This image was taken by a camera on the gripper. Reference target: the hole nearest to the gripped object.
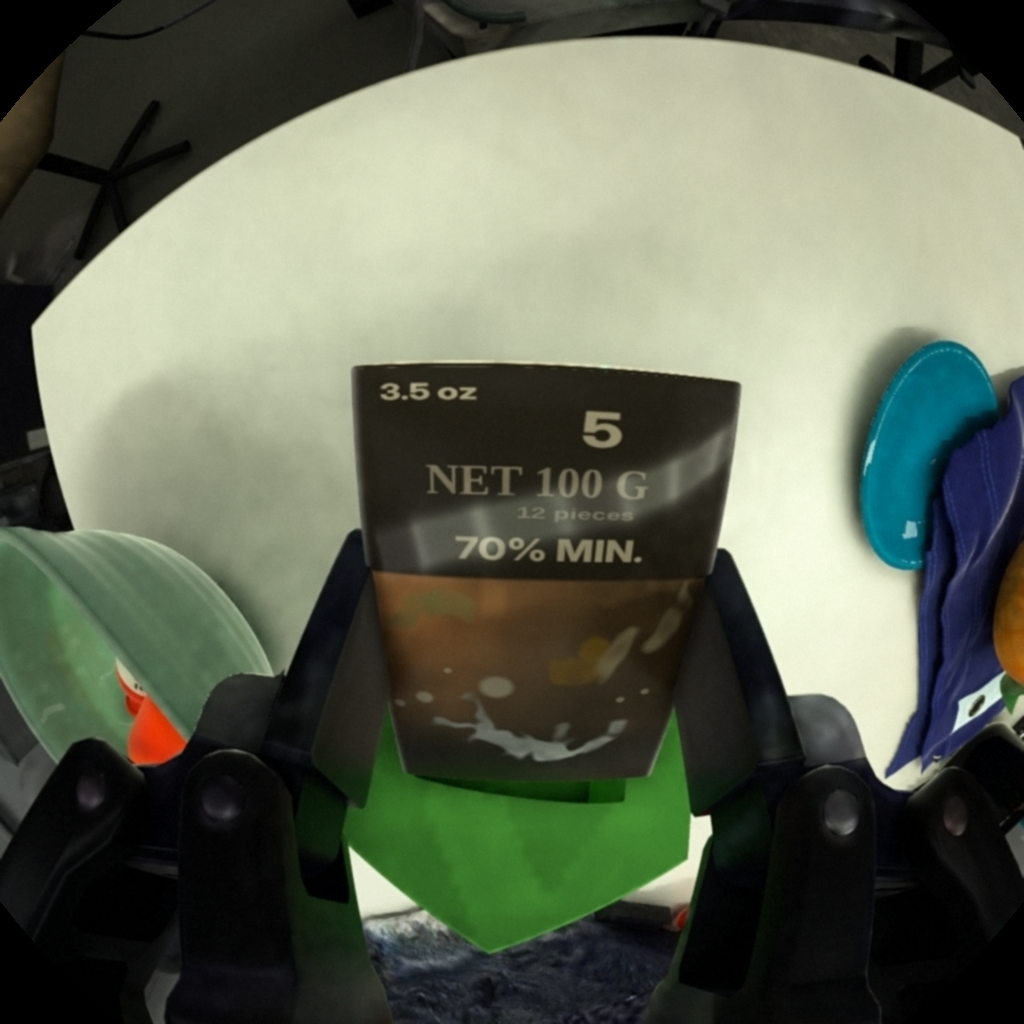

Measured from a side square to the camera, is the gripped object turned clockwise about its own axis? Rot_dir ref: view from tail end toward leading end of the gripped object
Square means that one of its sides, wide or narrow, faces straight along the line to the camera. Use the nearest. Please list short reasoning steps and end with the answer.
Across its leading end, its midline runs from (412, 738) to (640, 742)
Square to the camera, that would run from (413, 733) to (642, 747)
So it's rolled about 4° anticlockwise
Final answer: No
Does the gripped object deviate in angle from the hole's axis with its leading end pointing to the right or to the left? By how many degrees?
5° right
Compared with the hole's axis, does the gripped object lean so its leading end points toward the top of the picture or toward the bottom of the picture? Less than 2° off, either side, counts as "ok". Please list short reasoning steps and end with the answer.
Leading end at (527, 745)
50 mm back along its center line: (541, 525)
If it were straight, that would be at (598, 679)
The difference has a component of 179.3 px toward the top of the picture
At about 6.88 px/mm, that's 179.3 / 6.88 = 26.1 mm
Its tail end leans asin(26.1 / 50) = 31° that way, so its leading end points toward the bottom of the picture
Final answer: Down
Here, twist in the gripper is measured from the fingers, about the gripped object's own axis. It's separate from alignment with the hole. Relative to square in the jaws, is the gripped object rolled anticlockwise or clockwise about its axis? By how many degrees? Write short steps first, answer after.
Across its leading end, its midline runs from (412, 738) to (640, 742)
Square in the fingers, that would run from (412, 736) to (641, 744)
So it's rolled about 1° anticlockwise
Final answer: 1° anticlockwise
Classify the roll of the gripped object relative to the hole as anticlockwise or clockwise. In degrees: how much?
5° anticlockwise
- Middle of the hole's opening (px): (522, 749)
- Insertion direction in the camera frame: [-0.12, 0.61, 0.78]
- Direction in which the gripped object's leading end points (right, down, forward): [-0.02, 0.94, 0.35]
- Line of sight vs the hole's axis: 11°
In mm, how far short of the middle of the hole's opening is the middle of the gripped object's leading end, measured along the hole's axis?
Unclear from nearly end-on: about 2 to 13 mm. A side view would help.
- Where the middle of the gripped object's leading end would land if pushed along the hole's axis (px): (521, 750)
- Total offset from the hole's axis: 0.1 mm
